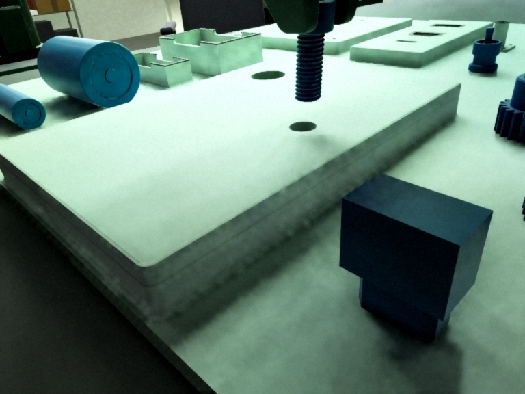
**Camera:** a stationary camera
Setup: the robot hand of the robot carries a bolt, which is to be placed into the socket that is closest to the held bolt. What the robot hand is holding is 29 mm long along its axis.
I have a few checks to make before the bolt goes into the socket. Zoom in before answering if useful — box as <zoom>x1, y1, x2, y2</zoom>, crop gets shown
<zoom>240, 40, 380, 180</zoom>
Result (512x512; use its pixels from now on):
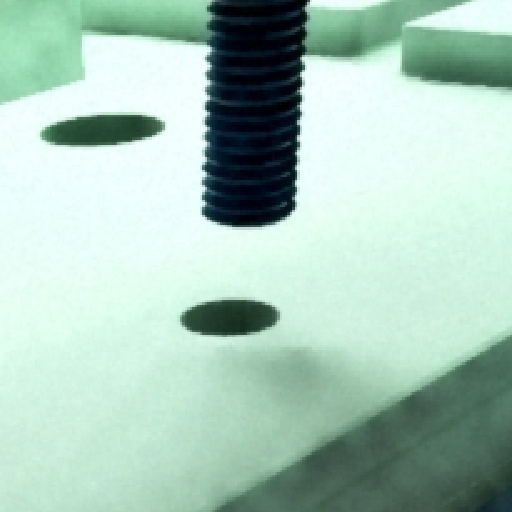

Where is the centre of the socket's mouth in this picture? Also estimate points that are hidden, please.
[229, 316]

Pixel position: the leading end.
[248, 212]

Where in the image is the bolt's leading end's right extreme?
[296, 213]

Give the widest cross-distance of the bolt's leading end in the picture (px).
94

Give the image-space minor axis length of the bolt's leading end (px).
33

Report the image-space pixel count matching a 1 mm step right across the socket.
11.0

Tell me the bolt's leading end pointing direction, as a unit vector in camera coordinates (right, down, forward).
[0.02, 0.83, 0.56]

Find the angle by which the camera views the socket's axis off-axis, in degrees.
69

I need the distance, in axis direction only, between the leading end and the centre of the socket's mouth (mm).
10

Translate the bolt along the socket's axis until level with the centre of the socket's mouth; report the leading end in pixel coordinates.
[250, 321]

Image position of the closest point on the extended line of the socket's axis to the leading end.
[226, 208]

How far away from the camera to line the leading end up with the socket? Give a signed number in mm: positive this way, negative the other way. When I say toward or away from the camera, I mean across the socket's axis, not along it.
2

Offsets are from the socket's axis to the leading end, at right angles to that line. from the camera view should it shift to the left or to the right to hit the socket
to the left

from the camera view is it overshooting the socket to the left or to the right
to the right

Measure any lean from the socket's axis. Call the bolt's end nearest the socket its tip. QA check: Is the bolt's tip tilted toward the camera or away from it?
The tip is tilted 3° away from the camera.

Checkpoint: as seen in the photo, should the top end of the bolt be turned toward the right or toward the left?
left

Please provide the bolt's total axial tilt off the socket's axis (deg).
5
